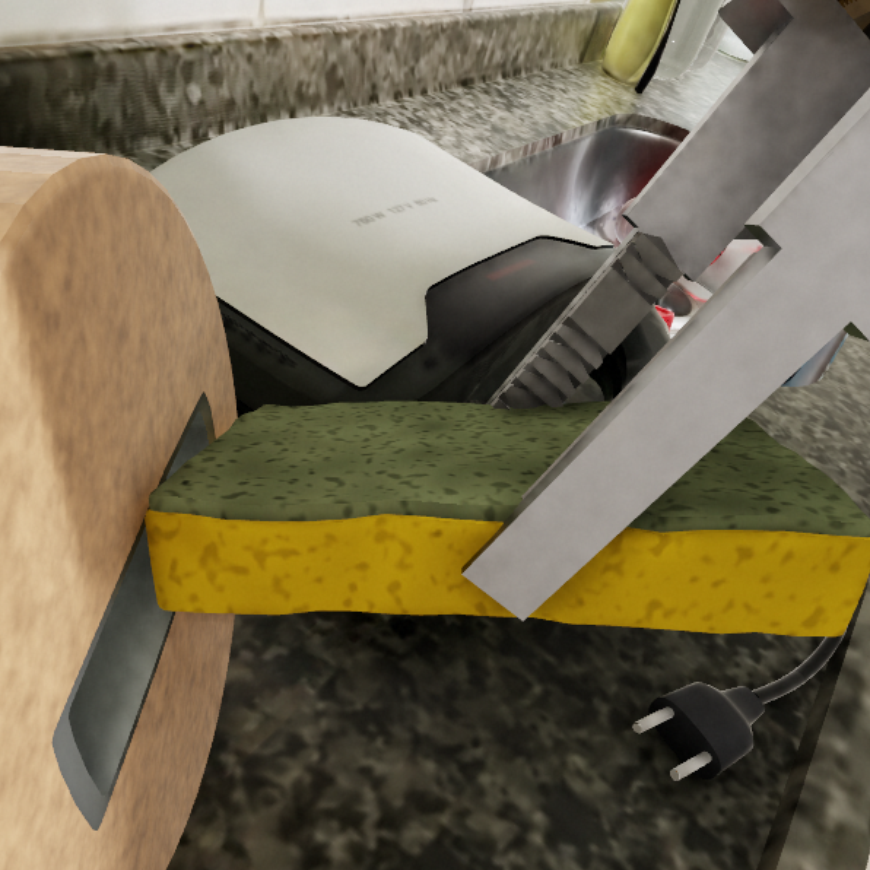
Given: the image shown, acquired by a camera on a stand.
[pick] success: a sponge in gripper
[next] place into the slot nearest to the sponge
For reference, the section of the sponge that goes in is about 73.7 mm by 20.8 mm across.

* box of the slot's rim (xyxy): [72, 418, 214, 793]
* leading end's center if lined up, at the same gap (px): [180, 577]
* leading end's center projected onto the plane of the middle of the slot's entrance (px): [194, 484]
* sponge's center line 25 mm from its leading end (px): [337, 489]
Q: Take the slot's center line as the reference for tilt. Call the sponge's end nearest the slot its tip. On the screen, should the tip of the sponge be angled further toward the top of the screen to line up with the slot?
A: Yes
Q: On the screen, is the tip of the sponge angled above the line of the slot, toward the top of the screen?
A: No
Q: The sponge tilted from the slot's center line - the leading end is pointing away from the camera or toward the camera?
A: away
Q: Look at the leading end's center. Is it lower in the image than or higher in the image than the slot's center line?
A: higher
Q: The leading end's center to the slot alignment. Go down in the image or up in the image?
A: down
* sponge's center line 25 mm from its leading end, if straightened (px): [338, 495]
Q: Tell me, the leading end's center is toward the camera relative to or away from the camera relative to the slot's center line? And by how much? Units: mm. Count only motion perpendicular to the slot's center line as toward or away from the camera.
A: 18.4 mm away
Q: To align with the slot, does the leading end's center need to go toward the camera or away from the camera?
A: toward
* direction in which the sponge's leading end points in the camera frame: [-1.00, -0.04, 0.08]
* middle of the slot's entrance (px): [158, 576]
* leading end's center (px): [213, 485]
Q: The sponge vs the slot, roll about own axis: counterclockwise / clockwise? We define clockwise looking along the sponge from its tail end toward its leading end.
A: clockwise
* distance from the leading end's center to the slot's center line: 25.6 mm
